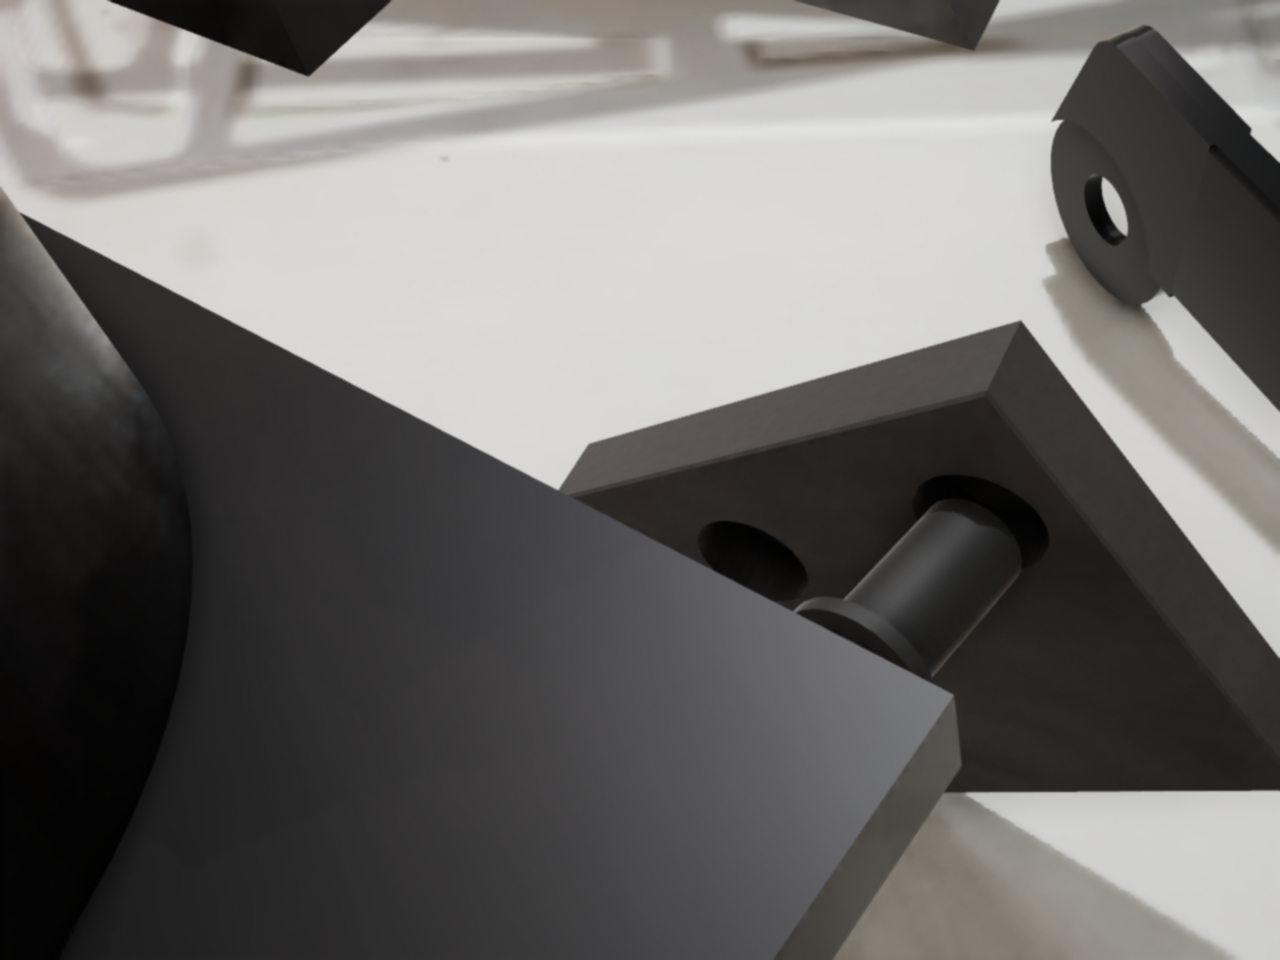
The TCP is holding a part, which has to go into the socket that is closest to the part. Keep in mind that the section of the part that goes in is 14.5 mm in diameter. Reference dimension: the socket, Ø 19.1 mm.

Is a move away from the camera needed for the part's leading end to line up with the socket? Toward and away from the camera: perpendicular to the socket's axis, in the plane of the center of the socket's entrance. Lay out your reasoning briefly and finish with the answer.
Leading end at (972, 543), socket at (979, 523)
Gap along the axis ≈ 4.2 mm
Pushed straight in, it lands at (983, 520)
Its miss has a component of 3.9 px towards the camera
Scale that way ≈ 4.33 px/mm
Offset = 3.9 / 4.33 = 0.9 mm
So: yes
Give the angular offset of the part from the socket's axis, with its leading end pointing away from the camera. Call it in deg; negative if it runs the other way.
7
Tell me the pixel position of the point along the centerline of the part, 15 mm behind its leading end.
(912, 610)
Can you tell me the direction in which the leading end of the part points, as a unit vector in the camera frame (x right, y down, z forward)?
[0.63, -0.54, 0.56]
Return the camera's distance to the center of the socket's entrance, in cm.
22.0 cm
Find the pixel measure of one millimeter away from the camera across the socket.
4.3
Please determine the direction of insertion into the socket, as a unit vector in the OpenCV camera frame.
[0.45, -0.73, 0.52]
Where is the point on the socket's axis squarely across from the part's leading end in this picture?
(969, 546)
